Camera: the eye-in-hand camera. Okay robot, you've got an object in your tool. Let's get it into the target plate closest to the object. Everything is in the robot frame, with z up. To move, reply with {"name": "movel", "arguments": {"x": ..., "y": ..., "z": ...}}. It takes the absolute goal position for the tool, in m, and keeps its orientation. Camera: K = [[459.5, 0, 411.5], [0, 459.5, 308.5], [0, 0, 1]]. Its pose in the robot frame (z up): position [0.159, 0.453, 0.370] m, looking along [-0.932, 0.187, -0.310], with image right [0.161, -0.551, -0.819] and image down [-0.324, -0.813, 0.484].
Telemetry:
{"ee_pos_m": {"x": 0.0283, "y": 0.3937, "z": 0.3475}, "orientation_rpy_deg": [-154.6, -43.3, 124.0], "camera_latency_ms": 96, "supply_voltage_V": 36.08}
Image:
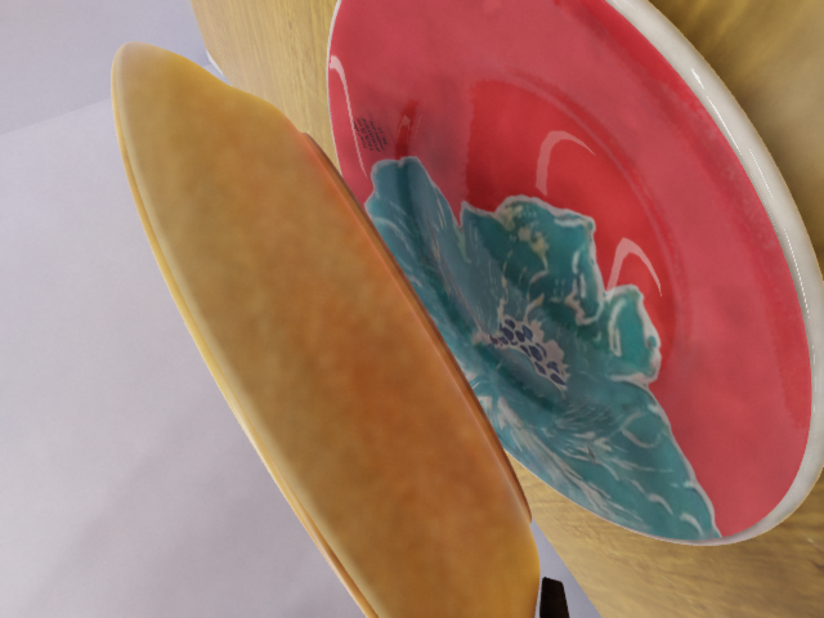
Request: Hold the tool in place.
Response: {"name": "movel", "arguments": {"x": 0.0283, "y": 0.3937, "z": 0.3475}}
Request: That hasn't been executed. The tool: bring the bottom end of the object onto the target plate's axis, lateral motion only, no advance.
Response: {"name": "movel", "arguments": {"x": 0.0183, "y": 0.3958, "z": 0.3475}}
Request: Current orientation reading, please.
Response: [-154.6, -43.3, 124.0]
